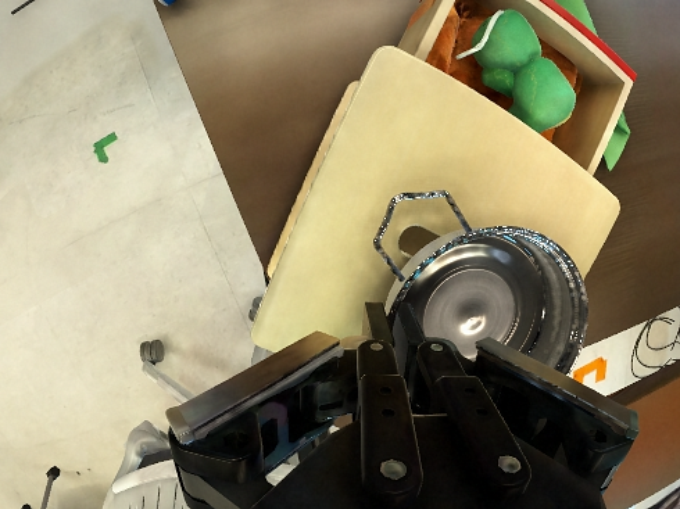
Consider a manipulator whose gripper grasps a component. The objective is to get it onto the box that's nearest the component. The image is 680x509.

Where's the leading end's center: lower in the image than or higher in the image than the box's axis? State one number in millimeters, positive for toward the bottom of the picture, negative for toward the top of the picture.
25

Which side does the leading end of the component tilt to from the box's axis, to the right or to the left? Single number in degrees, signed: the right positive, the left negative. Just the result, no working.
-1

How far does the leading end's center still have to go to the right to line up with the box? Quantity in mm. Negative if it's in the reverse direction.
-11

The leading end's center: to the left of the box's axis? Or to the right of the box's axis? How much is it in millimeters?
Right, 11 mm

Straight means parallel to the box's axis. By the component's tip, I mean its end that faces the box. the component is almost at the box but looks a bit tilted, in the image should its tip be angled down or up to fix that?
its tip should be angled up.
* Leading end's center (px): (469, 316)
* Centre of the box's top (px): (454, 265)
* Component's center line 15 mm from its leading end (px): (481, 329)
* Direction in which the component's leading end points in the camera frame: [-0.02, -0.42, 0.91]
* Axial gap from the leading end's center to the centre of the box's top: 3 mm
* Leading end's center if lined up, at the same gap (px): (456, 267)
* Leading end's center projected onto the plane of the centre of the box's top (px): (468, 314)
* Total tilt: 3°
